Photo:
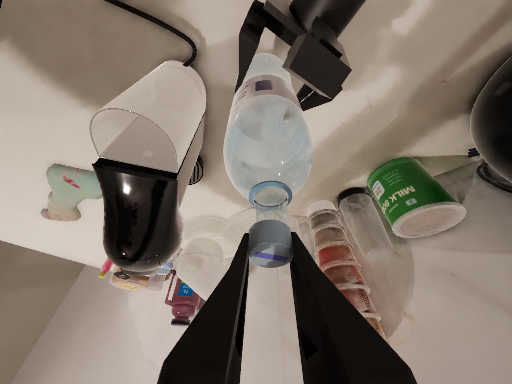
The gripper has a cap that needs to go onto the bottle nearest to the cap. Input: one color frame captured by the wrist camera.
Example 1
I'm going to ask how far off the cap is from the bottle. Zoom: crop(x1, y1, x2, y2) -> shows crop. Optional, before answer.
crop(220, 180, 320, 280)
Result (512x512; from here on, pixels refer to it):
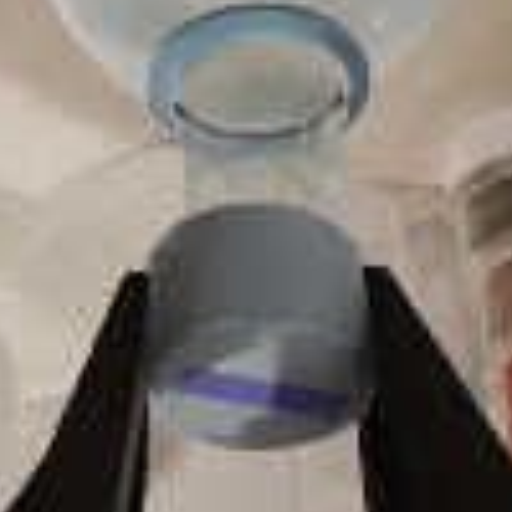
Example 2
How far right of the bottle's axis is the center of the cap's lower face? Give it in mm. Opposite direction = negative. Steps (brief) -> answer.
Leading end at [253, 275], bottle at [264, 198]
Gap along the axis ≈ 8.4 mm
Pushed straight on, it lands at [251, 222]
Its miss has a component of 14.9 px left
Scale that way ≈ 7.41 px/mm
Offset = 14.9 / 7.41 = 2.0 mm
Answer: -2.0
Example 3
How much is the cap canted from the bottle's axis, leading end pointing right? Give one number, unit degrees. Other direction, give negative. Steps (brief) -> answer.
Leading end at [253, 275]
10 mm back along its center line: [256, 341]
If it were straight, that would be at [257, 347]
The difference has a component of 0.4 px left
At about 8.1 px/mm, that's 0.4 / 8.1 = 0.0 mm
Its tail end leans asin(0.0 / 10) = 0° that way
Answer: 0
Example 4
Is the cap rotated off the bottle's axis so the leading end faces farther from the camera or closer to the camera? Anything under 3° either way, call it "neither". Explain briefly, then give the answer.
If it were straight, the cap would be seen about 60° from end-on
It's seen about 52° from end-on
Its tail end leans 60 - 52 = 8° closer to the camera, so its leading end points farther from the camera
Answer: Farther
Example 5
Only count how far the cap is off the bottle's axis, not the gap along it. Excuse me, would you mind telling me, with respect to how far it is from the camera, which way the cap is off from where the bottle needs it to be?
Too far from the camera
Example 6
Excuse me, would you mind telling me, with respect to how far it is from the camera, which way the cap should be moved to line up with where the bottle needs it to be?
Nearer the camera
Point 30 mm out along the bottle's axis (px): [278, 421]
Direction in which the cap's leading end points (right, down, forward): [0.02, -0.64, 0.77]
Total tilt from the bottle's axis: 8°
